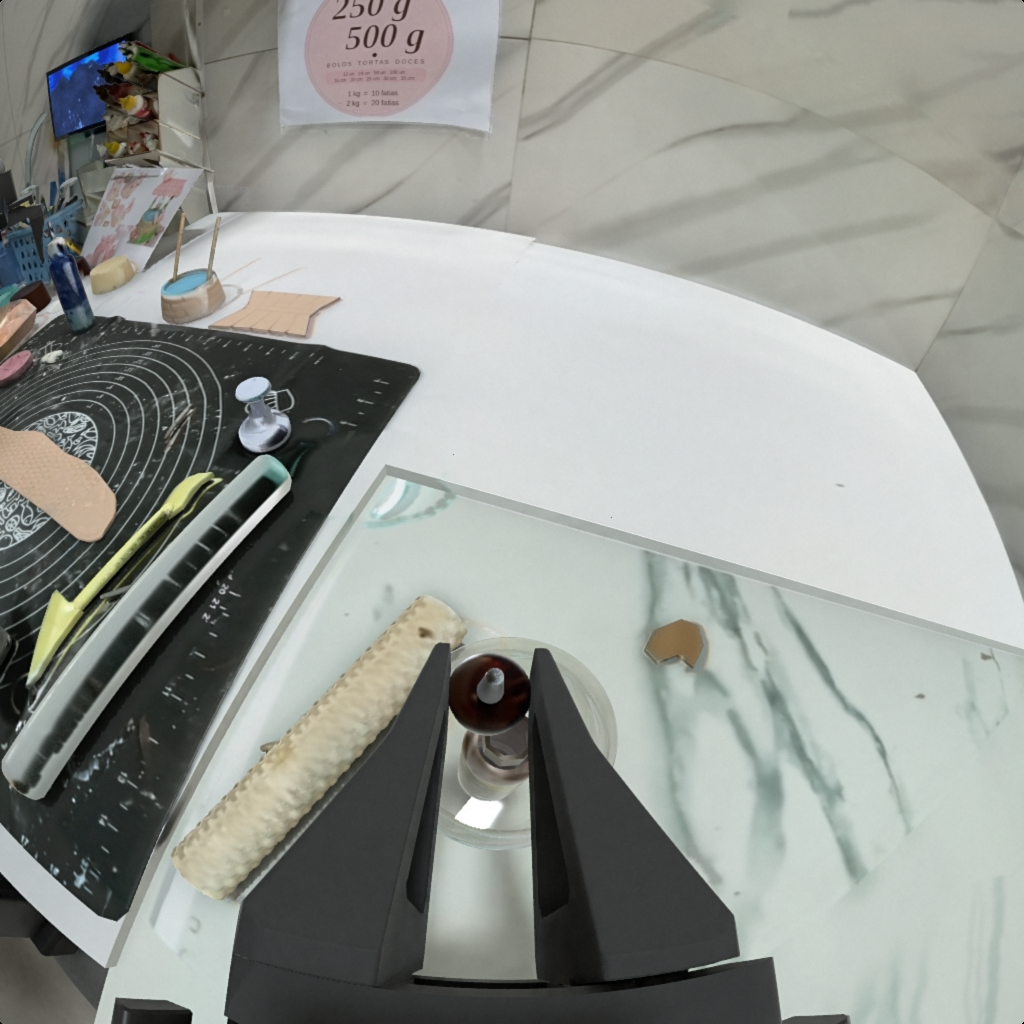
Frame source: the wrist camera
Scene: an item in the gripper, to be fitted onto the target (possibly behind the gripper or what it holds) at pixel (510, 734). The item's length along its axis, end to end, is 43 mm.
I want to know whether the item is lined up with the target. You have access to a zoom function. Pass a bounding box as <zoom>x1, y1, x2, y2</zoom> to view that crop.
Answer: <zoom>400, 550, 650, 800</zoom>
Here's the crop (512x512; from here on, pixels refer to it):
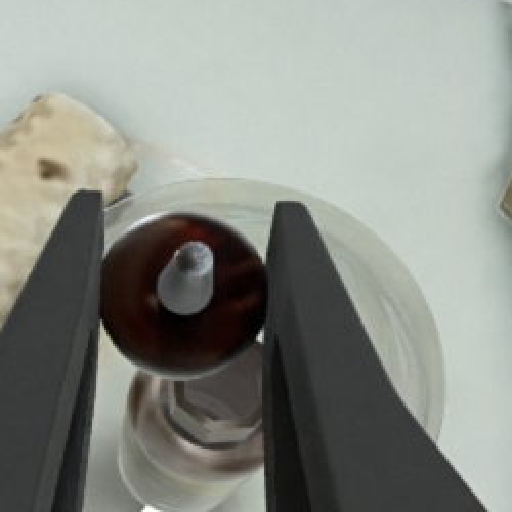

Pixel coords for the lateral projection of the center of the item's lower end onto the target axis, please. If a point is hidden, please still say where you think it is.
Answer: [237, 357]

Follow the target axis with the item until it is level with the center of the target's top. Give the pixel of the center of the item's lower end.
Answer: [173, 328]

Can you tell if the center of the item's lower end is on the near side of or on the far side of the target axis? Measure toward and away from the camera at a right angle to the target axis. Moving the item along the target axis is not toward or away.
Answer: far side

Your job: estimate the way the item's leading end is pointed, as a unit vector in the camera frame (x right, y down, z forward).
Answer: [-0.08, 0.46, 0.89]

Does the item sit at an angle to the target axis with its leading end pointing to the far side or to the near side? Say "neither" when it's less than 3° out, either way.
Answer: far side

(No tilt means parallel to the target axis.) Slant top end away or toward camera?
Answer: away

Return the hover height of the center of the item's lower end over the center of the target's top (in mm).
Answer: 11.7 mm

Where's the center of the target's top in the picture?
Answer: [226, 378]

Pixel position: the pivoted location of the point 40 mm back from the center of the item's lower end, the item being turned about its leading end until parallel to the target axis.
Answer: [209, 178]
